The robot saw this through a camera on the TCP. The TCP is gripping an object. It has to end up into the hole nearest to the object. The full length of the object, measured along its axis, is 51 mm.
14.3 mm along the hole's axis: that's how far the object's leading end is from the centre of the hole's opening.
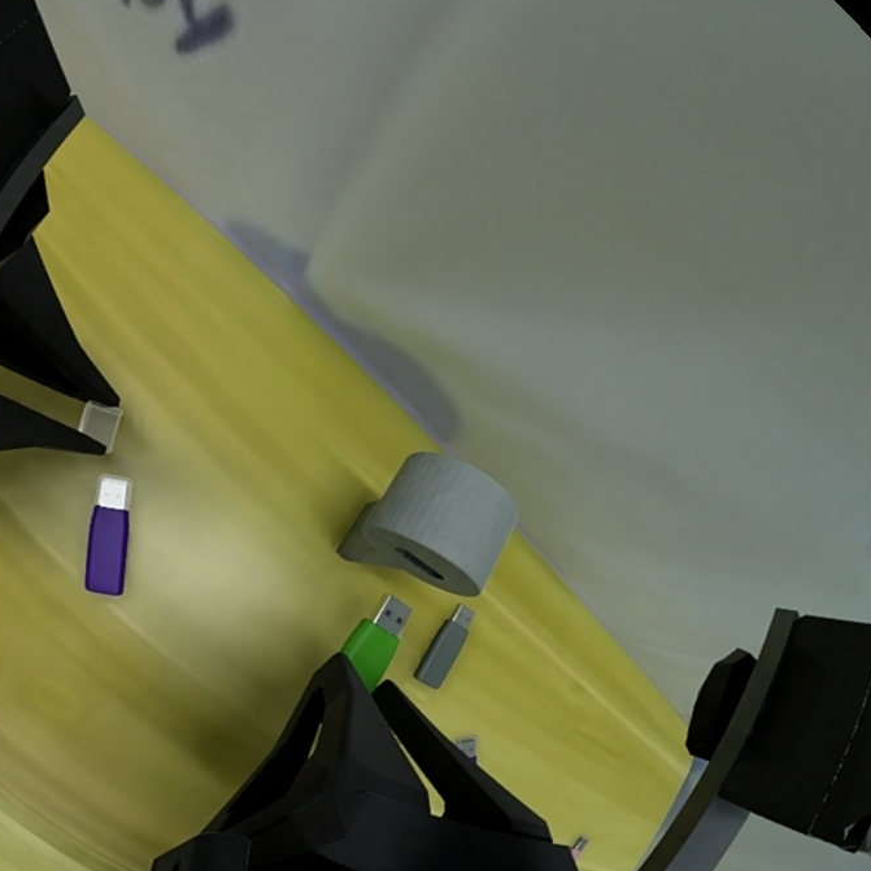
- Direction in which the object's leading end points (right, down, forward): [0.51, -0.78, 0.37]
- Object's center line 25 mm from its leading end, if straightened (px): (362, 661)
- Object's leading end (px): (398, 601)
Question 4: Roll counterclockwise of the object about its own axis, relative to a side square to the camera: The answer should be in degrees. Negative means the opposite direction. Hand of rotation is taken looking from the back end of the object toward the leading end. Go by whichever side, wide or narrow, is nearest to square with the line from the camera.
-35.2
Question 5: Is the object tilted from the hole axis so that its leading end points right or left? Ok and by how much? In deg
0.0°
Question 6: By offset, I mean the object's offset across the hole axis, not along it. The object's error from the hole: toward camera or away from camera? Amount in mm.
Away from camera, 4.7 mm.
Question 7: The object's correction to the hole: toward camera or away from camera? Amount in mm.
Toward camera, 4.7 mm.
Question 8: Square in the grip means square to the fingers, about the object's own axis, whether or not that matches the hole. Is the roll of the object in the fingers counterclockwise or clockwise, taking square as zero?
Clockwise
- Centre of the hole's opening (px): (419, 564)
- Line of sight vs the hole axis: 76.5°
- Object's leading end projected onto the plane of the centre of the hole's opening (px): (418, 566)
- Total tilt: 1.0°
